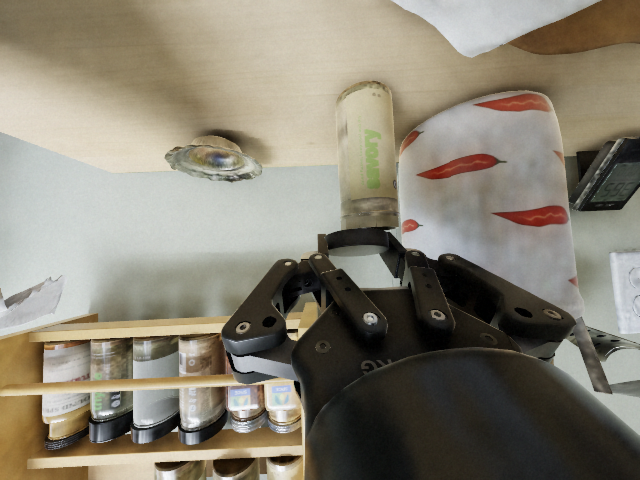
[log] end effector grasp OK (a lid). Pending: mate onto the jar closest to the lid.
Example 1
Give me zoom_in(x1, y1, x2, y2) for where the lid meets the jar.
zoom_in(290, 140, 460, 310)
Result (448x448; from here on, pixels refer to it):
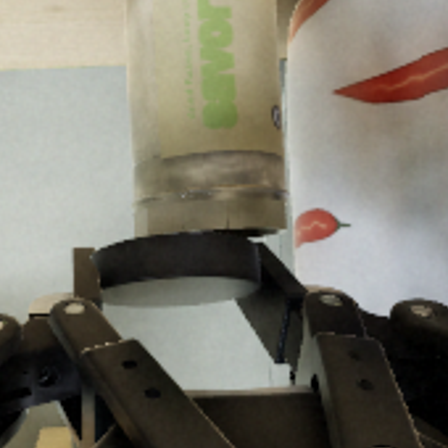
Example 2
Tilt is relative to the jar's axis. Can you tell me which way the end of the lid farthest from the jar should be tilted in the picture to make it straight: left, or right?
Left
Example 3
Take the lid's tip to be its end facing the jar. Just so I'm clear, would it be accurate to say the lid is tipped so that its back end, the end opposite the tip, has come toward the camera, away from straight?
Yes
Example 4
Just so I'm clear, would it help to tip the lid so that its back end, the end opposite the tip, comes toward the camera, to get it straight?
No
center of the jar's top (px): [208, 236]
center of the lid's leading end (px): [171, 256]
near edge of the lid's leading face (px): [166, 233]
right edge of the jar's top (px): [286, 231]
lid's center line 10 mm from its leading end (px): [173, 288]
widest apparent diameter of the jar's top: 151 px
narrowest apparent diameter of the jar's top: 13 px
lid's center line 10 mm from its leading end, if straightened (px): [172, 289]
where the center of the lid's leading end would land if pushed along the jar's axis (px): [170, 238]
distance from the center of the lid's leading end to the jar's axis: 11.4 mm
